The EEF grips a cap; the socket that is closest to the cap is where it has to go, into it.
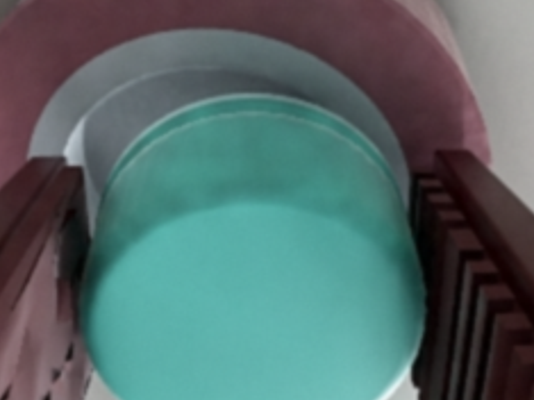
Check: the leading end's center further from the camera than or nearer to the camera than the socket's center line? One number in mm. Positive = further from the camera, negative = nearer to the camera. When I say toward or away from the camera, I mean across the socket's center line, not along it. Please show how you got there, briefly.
Leading end at (251, 236), socket at (214, 209)
Gap along the axis ≈ 4.5 mm
Pushed straight in, it lands at (254, 210)
Its miss has a component of 4.9 px nearer to the camera
Scale that way ≈ 6.99 px/mm
Offset = 4.9 / 6.99 = 0.7 mm
Answer: -0.7

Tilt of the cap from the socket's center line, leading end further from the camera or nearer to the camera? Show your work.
If it were straight, the cap would be seen about 40° from end-on
It's seen about 33° from end-on
Its back end leans 40 - 33 = 7° nearer to the camera, so its leading end points further from the camera
Answer: further

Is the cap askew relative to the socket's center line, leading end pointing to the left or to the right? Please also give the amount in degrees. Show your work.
Leading end at (251, 236)
10 mm back along its center line: (252, 292)
If it were straight, that would be at (243, 300)
The difference has a component of 7.3 px to the right
At about 10.23 px/mm, that's 7.3 / 10.23 = 0.7 mm
Its back end leans asin(0.7 / 10) = 4° that way, so its leading end points to the left
Answer: 4° left
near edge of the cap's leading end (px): (275, 94)
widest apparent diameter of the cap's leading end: 305 px
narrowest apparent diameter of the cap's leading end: 256 px
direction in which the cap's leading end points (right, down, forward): [-0.01, -0.55, 0.84]
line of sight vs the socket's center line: 38°
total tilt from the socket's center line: 8°
